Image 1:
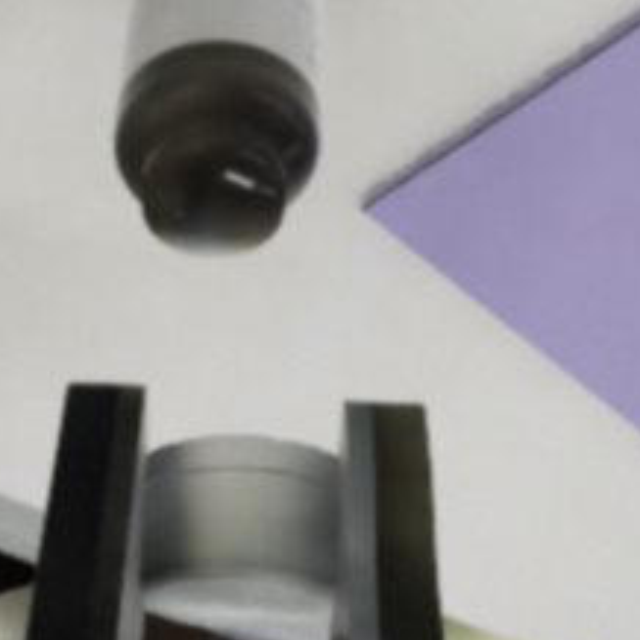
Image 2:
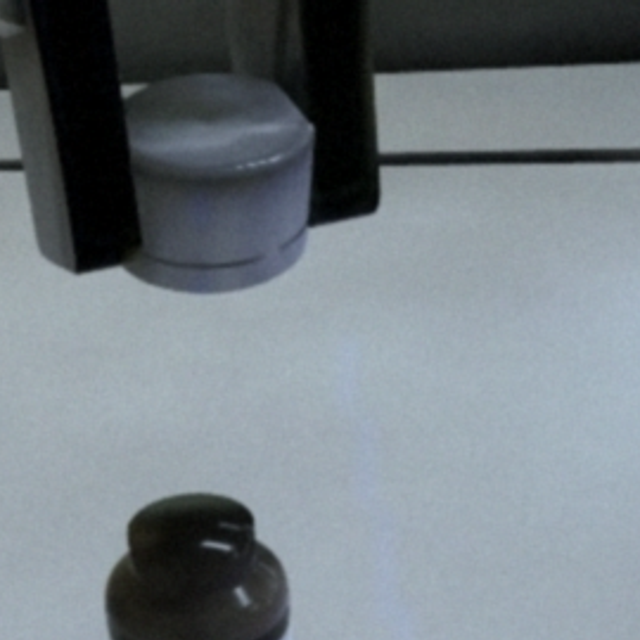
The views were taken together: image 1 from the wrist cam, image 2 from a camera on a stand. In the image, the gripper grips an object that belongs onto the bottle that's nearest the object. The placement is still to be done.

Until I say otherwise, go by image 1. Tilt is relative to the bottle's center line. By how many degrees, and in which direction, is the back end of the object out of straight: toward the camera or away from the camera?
14.8°, away from the camera
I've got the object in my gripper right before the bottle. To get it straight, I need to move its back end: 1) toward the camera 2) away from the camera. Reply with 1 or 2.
1
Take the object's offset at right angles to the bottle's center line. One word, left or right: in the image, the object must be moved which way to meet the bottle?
left
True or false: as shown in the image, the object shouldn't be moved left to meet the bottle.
False
